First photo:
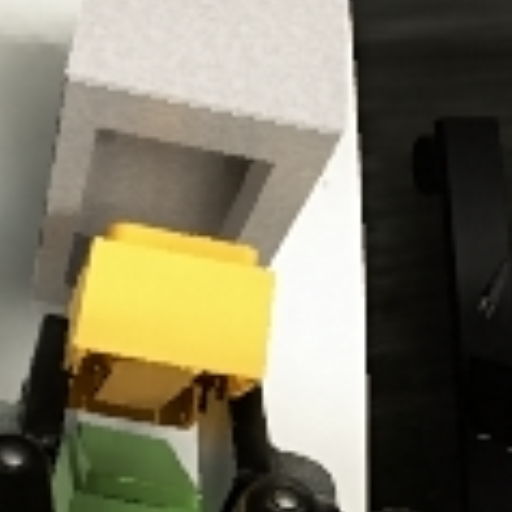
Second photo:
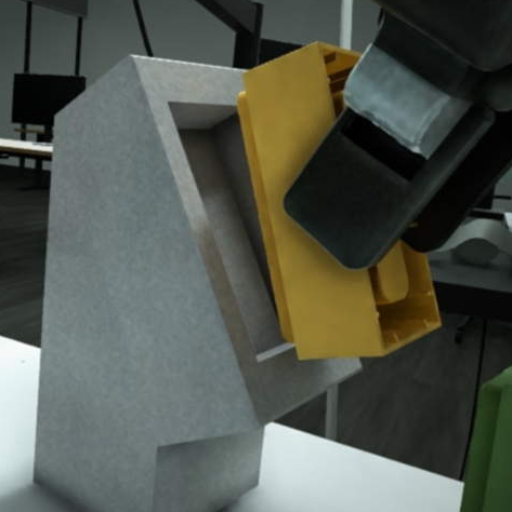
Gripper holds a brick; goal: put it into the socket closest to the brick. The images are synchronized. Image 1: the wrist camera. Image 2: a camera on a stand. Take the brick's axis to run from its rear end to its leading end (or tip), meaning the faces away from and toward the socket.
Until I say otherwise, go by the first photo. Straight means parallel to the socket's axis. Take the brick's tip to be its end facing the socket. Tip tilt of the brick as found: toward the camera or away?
As found, the tip is tilted 10° toward the camera.

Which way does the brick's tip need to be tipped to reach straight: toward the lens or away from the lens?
Away from the lens, by 10°.

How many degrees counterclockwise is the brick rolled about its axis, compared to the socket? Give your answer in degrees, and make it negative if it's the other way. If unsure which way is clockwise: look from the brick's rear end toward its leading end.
-1

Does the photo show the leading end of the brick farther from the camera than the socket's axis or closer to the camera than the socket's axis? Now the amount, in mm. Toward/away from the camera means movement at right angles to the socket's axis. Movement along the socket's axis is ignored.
Farther, 2.1 mm

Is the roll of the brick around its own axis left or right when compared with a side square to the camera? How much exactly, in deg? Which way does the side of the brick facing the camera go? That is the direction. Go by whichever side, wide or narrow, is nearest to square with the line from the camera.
Right, 7°
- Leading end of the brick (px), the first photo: (158, 280)
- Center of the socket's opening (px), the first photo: (156, 233)
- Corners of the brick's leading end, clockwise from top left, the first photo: (111, 218), (261, 247), (193, 326), (78, 304)
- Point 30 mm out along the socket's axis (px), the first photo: (134, 368)
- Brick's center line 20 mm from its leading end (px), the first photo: (142, 376)
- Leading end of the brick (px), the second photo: (289, 213)
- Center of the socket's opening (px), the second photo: (251, 220)
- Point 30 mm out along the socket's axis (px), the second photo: (355, 172)
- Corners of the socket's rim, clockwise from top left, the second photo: (167, 101), (245, 106), (329, 330), (258, 362)
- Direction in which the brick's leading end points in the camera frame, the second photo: [-0.71, 0.19, 0.68]
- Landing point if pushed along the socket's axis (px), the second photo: (258, 226)
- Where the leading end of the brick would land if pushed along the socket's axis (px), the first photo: (164, 239)

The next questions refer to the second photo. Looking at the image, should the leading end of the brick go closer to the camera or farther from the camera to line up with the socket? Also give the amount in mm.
Closer, 1.7 mm

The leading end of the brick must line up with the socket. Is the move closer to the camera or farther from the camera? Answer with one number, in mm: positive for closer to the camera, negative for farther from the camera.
1.7
